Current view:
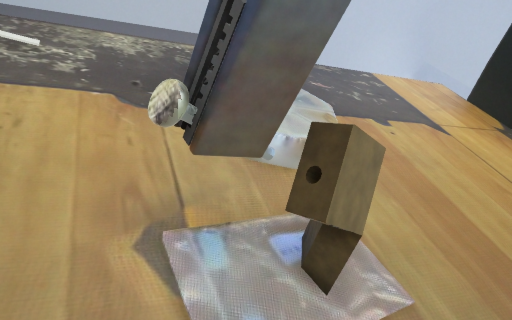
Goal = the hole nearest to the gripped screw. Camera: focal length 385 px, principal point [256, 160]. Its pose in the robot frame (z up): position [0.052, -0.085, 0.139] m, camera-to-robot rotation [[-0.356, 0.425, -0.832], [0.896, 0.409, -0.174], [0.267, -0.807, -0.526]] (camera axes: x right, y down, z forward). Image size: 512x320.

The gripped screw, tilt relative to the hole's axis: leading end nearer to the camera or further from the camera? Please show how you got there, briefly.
Leading end at [269, 154]
30 mm back along its center line: [206, 122]
If it were straight, that would be at [202, 121]
The difference has a component of 3.9 px nearer to the camera
At about 2.1 px/mm, that's 3.9 / 2.1 = 1.9 mm
Its rear end leans asin(1.9 / 30) = 4° that way, so its leading end points further from the camera
=> Further
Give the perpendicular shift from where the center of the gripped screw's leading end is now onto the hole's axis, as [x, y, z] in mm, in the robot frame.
[-0.2, -0.1, 0.2]
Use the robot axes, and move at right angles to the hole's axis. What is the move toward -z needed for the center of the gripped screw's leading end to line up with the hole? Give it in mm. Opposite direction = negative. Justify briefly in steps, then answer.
Move toward the bottom of the picture ≈ -0.2 mm, along [0.51, -0.03, -0.86]
Move further from the camera ≈ 0.1 mm, along [-0.51, -0.81, -0.28]
z: -0.2 × -0.86 + 0.1 × -0.28 = 0.1 mm
=> -0.1
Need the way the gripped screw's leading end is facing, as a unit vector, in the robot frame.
[-0.71, 0.53, -0.45]
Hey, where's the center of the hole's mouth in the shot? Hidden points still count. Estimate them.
[313, 174]
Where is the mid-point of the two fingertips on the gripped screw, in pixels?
[218, 137]
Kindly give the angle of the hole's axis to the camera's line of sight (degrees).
37°
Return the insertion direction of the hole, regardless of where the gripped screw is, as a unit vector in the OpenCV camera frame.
[0.65, 0.29, 0.70]
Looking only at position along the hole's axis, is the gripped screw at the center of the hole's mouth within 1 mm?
No
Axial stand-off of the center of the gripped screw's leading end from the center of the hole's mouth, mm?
26.4 mm
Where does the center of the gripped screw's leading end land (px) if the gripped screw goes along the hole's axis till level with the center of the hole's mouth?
[313, 175]
